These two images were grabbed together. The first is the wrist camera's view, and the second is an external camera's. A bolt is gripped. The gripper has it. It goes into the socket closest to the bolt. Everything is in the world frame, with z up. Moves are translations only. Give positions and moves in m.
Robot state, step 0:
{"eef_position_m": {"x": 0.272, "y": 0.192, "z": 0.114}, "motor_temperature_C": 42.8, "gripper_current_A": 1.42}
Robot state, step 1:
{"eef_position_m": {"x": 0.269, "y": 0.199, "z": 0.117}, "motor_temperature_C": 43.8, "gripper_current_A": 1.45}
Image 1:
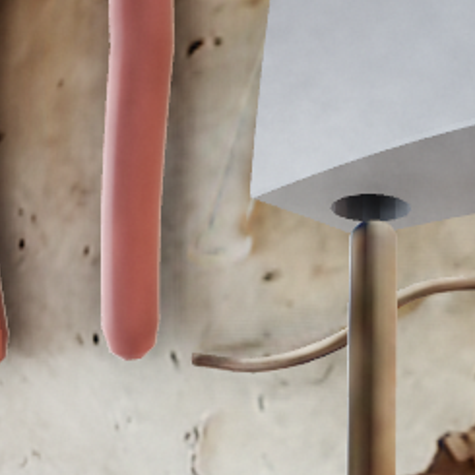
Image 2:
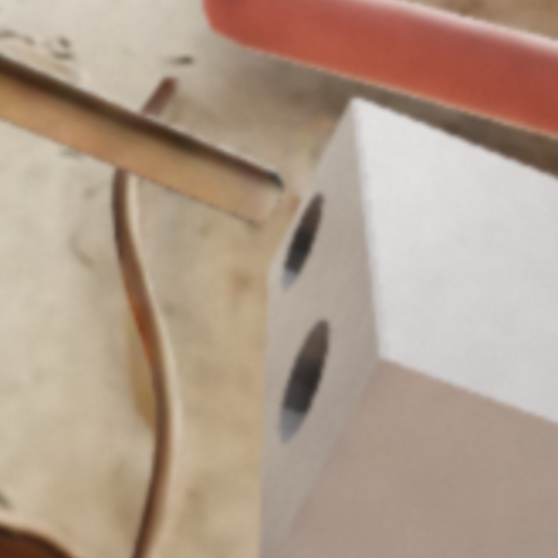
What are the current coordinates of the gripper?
{"x": 0.269, "y": 0.199, "z": 0.117}
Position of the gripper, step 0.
{"x": 0.272, "y": 0.192, "z": 0.114}
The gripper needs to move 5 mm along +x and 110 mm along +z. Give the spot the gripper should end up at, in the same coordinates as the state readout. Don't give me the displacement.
{"x": 0.274, "y": 0.199, "z": 0.227}
